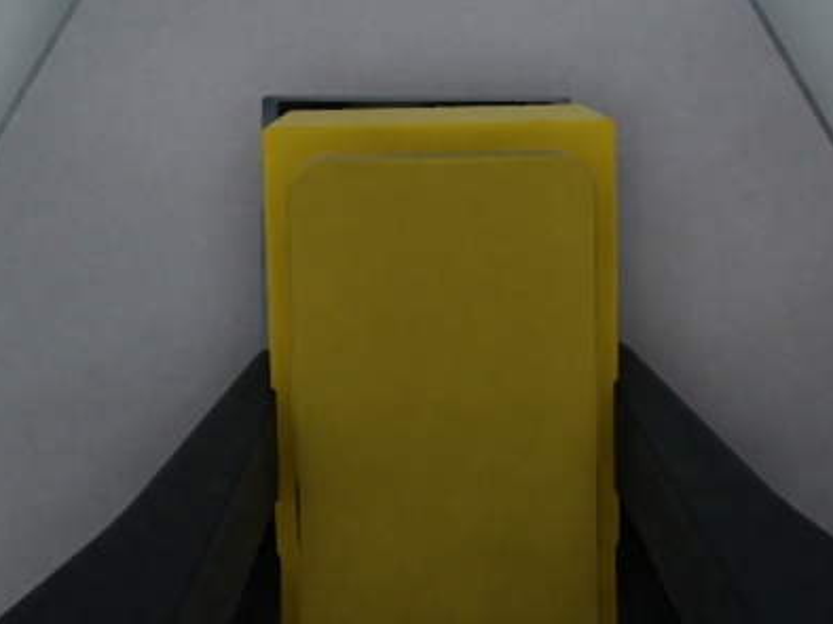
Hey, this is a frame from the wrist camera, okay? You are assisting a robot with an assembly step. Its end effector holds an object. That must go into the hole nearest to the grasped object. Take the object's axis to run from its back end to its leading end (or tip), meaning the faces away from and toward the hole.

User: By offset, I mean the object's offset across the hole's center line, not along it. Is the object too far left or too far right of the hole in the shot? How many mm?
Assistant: Right, 2.8 mm

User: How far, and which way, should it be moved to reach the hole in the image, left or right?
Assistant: 2.8 mm left

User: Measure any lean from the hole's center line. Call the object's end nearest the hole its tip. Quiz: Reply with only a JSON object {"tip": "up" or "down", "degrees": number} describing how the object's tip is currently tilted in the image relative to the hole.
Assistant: {"tip": "up", "degrees": 6.3}
